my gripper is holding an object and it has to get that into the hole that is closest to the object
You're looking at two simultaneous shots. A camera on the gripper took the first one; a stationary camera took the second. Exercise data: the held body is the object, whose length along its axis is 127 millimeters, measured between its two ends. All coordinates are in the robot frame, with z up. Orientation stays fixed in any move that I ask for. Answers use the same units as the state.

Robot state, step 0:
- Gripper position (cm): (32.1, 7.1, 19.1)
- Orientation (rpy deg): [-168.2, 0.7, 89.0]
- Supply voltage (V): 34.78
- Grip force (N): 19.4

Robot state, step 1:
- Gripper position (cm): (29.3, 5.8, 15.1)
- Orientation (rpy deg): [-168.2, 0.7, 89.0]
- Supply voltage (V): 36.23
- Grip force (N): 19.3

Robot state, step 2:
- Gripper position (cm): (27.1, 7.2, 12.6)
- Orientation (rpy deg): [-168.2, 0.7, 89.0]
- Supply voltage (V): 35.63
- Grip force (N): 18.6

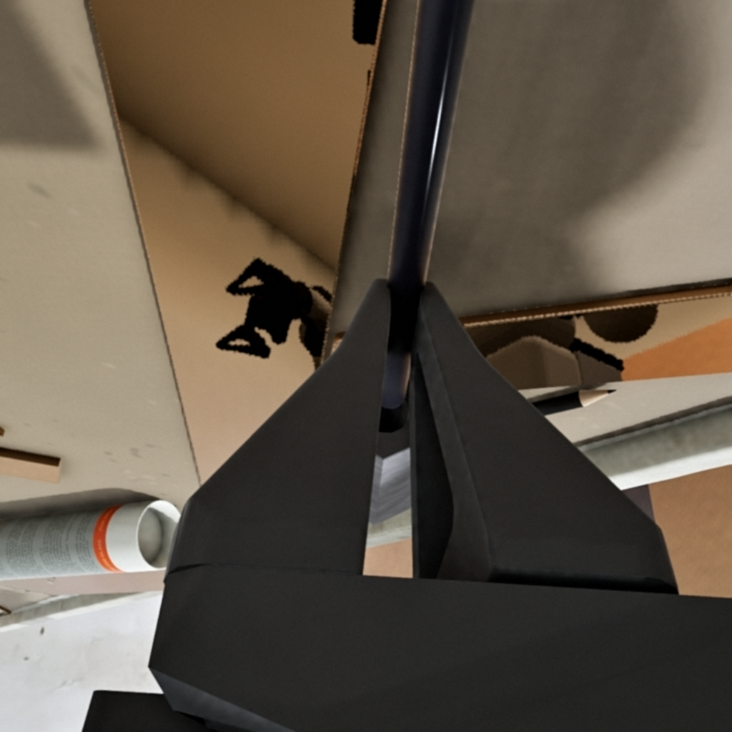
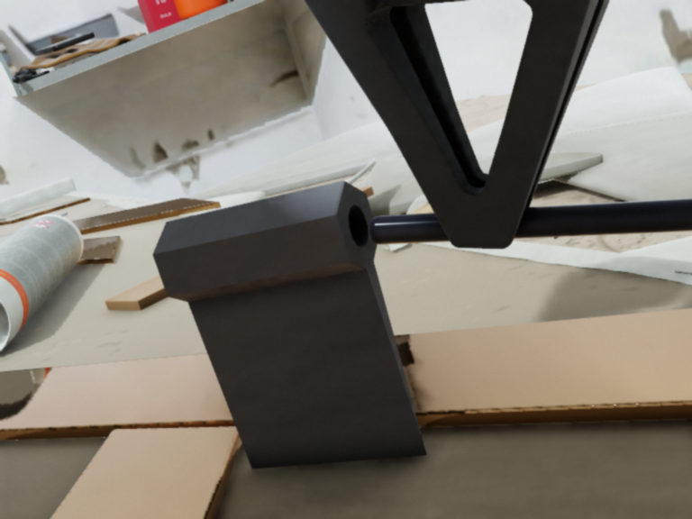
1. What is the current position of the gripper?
(27.1, 7.2, 12.6)
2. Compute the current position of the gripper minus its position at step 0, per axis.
(-5.0, 0.1, -6.5)
